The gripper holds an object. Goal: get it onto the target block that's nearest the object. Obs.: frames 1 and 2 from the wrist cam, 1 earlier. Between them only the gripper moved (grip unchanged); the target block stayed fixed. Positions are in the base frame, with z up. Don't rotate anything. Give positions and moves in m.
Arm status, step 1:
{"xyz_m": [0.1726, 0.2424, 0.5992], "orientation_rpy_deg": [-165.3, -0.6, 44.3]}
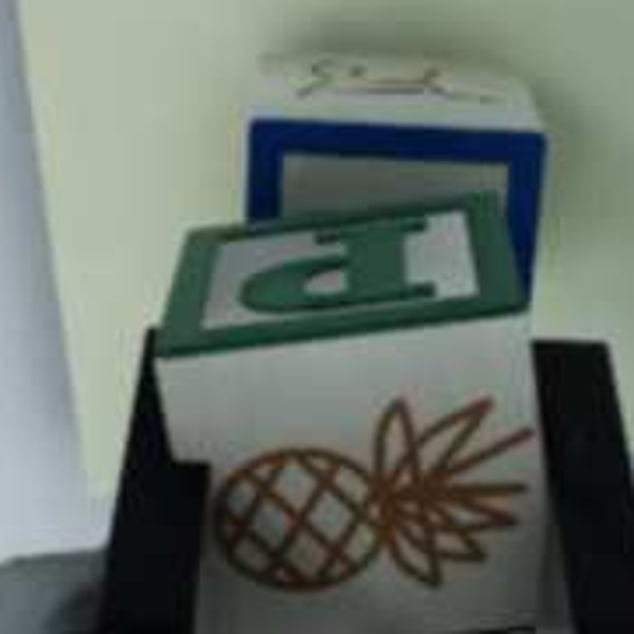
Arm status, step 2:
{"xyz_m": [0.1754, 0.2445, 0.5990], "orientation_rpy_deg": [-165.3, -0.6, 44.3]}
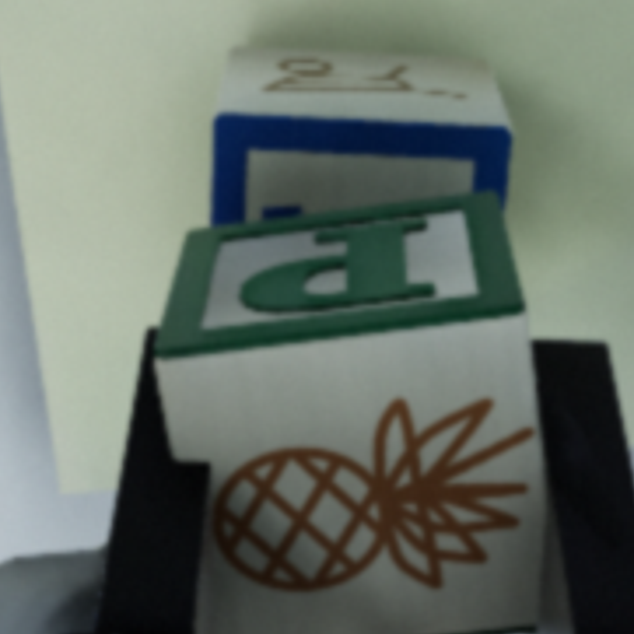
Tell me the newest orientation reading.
[-165.3, -0.6, 44.3]
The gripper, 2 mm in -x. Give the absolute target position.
[0.1734, 0.2445, 0.5990]
